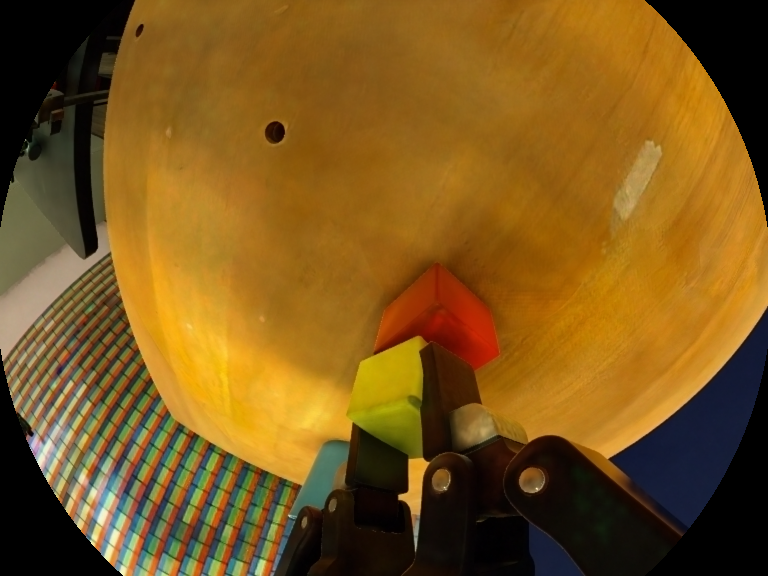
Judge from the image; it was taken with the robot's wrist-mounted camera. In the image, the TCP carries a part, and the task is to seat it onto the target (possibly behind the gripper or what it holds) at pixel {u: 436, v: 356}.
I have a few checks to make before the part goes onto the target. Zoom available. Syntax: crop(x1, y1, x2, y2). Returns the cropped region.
crop(250, 250, 520, 520)
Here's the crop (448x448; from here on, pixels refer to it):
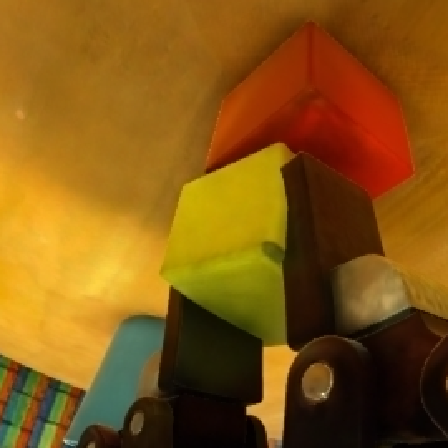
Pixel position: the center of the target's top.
(310, 176)
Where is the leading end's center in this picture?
(274, 206)
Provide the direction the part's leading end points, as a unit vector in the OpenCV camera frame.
[0.23, -0.49, 0.84]
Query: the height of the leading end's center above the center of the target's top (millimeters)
4.9 mm
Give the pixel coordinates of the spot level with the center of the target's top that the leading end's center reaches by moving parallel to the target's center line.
(275, 191)
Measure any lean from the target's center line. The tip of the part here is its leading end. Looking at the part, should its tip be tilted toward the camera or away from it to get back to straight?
toward
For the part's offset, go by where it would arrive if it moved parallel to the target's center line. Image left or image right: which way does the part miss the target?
Image left
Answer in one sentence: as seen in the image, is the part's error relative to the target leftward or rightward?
Its error is leftward.
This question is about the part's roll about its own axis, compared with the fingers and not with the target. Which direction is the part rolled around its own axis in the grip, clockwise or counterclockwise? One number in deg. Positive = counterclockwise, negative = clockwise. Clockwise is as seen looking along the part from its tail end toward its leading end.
-8
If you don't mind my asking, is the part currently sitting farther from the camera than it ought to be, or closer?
farther
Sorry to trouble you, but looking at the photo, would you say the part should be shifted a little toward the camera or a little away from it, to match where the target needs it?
toward
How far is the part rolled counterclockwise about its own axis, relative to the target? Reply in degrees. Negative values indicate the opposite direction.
-9
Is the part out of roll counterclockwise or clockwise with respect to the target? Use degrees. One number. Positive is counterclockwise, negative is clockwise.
-9
